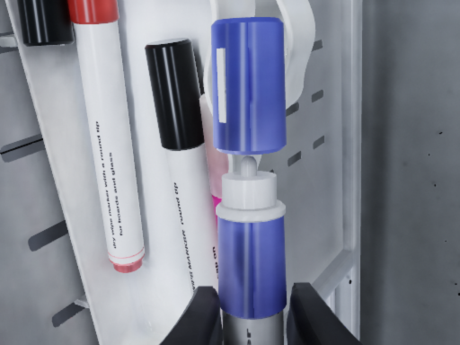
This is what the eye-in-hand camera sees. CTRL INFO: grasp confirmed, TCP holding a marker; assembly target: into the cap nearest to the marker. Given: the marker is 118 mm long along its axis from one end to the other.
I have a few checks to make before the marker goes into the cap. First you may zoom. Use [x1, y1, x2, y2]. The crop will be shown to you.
[130, 90, 370, 330]
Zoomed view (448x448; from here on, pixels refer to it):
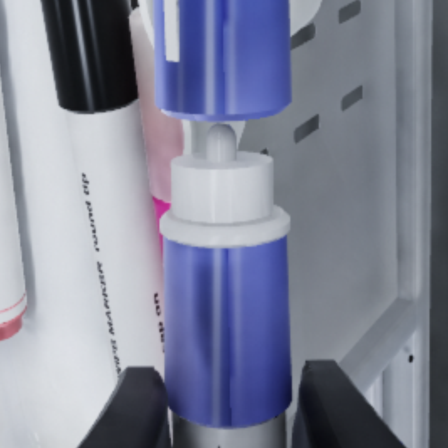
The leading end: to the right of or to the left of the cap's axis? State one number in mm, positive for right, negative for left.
0
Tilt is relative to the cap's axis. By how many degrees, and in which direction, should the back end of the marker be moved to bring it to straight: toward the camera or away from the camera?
4°, away from the camera
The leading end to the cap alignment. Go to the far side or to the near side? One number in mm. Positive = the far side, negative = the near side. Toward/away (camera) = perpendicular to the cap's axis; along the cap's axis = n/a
-1
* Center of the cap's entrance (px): (223, 109)
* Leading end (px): (220, 122)
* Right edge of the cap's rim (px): (281, 107)
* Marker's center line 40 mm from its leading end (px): (226, 410)
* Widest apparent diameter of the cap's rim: 114 px
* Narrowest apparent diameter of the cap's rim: 22 px
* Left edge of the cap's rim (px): (166, 110)
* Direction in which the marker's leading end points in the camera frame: [-0.03, -0.98, -0.17]
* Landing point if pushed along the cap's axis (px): (220, 107)
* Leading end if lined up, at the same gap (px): (224, 124)
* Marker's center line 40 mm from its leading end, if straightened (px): (227, 399)
